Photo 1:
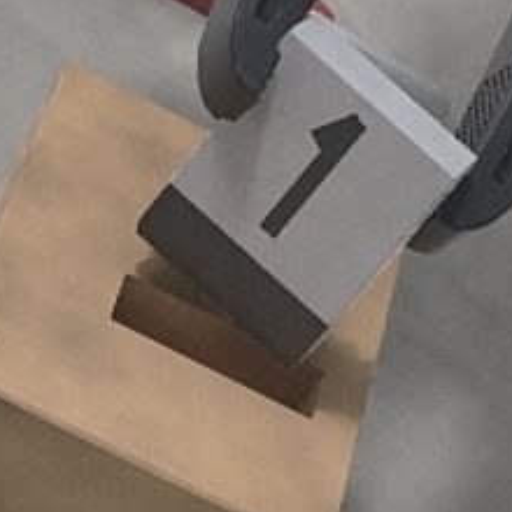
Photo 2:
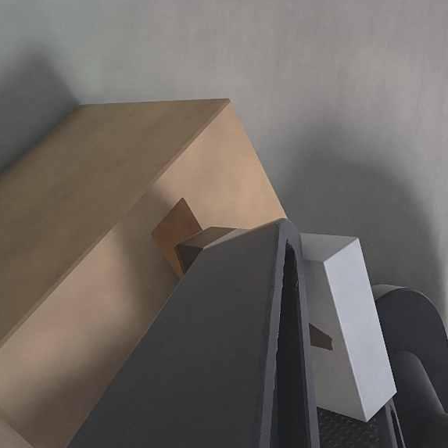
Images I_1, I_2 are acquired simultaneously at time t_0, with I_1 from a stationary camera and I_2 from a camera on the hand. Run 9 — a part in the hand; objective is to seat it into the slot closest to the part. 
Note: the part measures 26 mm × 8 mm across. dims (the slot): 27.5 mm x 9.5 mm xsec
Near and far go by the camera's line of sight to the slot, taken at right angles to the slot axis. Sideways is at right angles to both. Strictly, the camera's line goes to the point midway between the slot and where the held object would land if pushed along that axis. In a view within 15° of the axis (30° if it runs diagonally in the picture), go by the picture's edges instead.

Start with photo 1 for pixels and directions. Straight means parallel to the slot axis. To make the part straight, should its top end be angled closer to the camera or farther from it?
It should be angled closer to the camera.

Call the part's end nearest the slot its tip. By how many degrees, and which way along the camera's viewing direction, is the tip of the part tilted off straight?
6.5° toward the camera

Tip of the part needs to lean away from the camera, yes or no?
Yes

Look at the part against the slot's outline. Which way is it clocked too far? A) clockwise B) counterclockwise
A

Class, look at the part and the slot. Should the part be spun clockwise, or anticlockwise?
anticlockwise

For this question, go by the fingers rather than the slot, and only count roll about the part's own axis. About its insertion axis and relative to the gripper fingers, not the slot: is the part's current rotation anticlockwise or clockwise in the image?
clockwise

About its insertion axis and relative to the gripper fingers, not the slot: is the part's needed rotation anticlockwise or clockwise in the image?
anticlockwise

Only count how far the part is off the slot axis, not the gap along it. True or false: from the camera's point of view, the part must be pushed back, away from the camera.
False

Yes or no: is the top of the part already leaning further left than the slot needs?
no

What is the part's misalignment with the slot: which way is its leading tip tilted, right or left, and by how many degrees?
Left, 6.3 degrees

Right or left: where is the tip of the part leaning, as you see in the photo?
left

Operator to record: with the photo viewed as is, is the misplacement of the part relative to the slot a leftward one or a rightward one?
Leftward

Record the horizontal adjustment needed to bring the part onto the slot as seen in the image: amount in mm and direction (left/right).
3.2 mm right
